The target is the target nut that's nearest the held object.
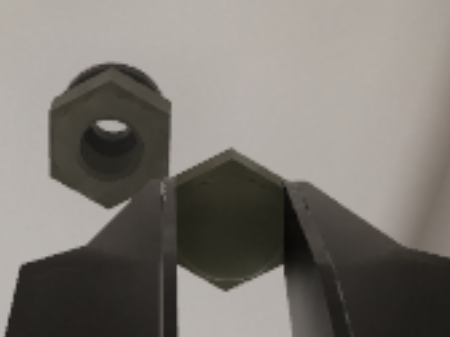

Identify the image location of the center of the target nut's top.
(109, 148)
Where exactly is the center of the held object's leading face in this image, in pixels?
(227, 211)
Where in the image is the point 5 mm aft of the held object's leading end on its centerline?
(229, 230)
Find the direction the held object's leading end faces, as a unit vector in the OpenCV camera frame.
[0.07, -0.36, 0.93]
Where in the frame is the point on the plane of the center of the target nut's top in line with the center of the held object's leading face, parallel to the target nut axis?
(224, 167)
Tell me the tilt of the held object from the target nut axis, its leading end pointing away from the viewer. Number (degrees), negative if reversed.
+1
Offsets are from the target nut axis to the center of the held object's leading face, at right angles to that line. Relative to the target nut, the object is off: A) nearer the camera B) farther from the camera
B
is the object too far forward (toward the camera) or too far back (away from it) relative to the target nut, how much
too far back, 1.6 mm
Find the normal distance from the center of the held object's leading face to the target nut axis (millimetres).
13.4 mm
